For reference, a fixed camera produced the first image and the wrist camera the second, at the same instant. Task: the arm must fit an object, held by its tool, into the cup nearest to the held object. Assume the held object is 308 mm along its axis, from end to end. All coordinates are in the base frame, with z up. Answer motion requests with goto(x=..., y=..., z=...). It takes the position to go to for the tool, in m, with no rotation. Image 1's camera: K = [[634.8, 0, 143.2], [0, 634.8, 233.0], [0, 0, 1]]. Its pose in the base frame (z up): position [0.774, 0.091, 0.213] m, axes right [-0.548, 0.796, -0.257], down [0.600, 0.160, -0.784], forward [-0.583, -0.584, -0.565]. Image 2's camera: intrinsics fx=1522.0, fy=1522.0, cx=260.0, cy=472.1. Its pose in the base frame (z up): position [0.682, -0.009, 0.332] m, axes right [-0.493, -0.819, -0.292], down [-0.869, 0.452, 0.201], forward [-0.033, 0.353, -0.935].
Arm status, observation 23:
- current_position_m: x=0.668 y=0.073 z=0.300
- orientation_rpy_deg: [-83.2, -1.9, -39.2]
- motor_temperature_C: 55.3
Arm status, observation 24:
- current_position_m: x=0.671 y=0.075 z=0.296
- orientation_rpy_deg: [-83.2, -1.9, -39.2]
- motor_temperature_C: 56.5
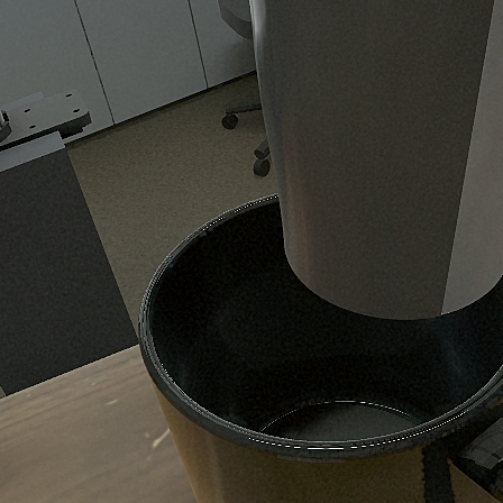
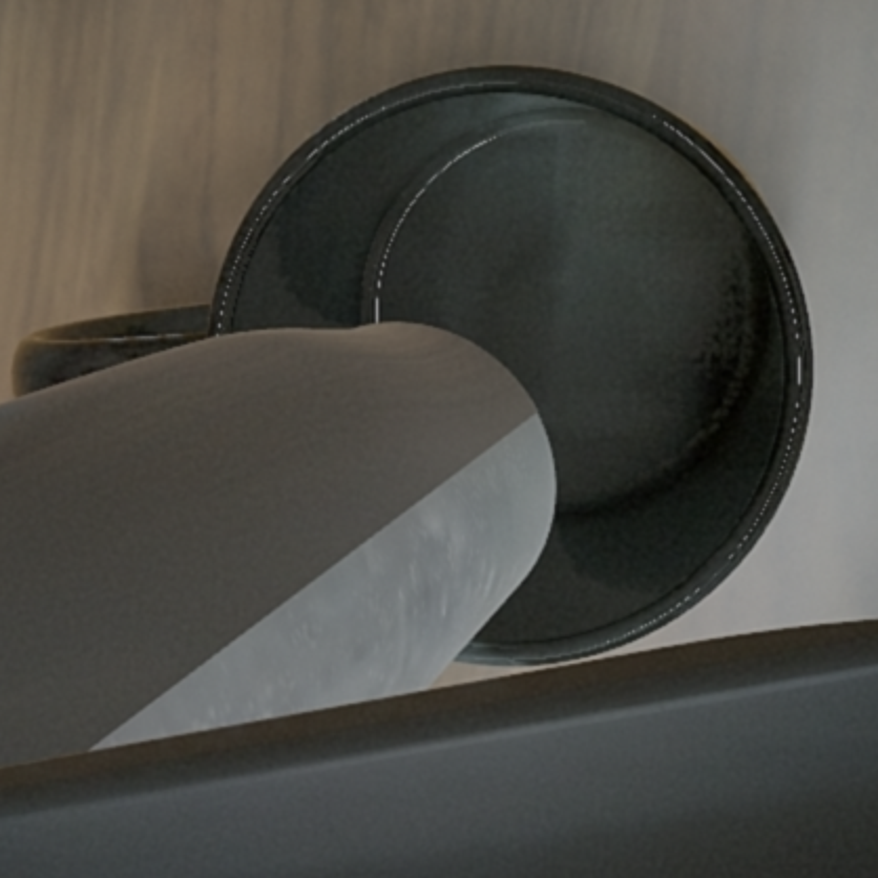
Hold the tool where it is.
goto(x=0.671, y=0.075, z=0.296)
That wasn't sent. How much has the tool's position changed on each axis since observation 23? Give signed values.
x=0.003 y=0.002 z=-0.004
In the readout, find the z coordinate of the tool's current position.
0.296 m
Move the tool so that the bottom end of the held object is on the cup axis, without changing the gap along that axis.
goto(x=0.677, y=0.059, z=0.296)
